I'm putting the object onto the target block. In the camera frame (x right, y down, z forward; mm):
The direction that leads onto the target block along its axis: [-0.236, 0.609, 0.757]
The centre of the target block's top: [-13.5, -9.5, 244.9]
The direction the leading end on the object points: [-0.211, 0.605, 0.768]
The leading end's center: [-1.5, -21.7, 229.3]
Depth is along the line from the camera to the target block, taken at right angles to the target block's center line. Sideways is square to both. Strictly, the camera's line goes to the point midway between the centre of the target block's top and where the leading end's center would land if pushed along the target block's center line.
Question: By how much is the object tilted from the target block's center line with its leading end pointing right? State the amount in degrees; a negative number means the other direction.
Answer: +1
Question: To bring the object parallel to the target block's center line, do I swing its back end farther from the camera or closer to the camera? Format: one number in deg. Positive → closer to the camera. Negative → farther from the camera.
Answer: -1
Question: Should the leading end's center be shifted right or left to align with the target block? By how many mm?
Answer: 6.8 mm left
